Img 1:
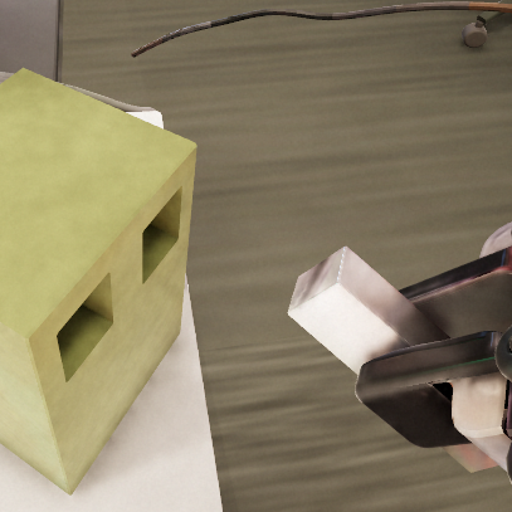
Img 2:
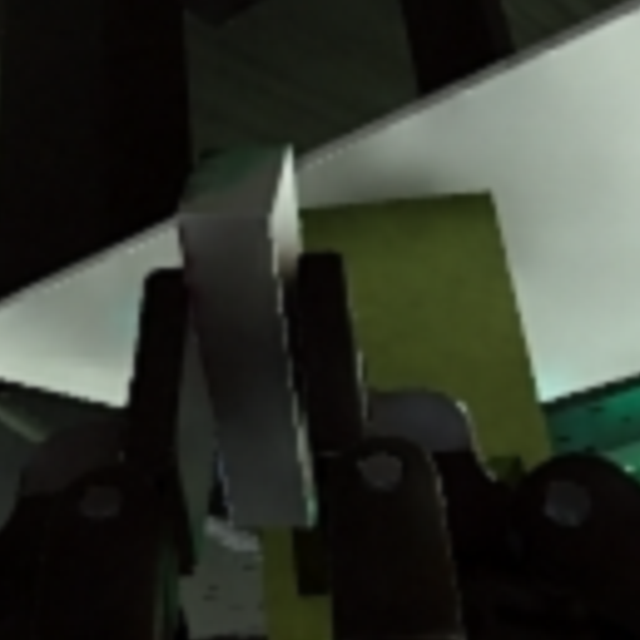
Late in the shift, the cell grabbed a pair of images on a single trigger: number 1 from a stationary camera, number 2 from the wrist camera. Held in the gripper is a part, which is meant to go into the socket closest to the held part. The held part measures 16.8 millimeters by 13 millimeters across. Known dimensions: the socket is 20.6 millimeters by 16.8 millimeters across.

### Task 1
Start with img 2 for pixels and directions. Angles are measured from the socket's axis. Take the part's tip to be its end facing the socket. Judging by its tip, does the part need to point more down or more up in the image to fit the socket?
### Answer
up

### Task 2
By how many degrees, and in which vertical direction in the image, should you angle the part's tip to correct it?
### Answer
28° up

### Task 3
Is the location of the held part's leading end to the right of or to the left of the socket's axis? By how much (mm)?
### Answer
10.0 mm left

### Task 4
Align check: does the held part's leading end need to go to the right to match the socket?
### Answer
yes

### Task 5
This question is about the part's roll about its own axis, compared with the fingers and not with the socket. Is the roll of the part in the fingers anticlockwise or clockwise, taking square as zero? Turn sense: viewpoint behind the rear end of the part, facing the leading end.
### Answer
clockwise

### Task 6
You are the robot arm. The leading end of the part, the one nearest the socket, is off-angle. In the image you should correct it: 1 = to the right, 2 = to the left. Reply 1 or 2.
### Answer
2

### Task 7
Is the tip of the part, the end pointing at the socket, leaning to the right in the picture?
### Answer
Yes

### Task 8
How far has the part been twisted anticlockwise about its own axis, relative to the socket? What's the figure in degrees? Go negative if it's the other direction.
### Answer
-12
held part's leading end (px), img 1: (315,278)
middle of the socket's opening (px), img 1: (162,235)
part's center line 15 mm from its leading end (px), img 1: (363,321)
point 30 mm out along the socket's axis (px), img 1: (278,295)
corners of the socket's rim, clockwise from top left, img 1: (182,184), (178,238), (142,285), (142,231)
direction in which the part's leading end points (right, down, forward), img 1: [-0.75, -0.66, -0.06]
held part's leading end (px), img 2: (279,484)
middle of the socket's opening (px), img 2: (337,531)
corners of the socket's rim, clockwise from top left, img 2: (287,478), (374,469), (390,587), (297,597)
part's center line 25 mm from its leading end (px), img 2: (261,366)
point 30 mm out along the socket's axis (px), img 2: (342,496)
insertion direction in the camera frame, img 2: [0.00, 0.56, 0.83]
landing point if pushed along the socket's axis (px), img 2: (283,526)
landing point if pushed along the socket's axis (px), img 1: (183,214)

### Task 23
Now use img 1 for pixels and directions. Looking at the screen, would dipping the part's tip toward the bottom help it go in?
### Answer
Yes
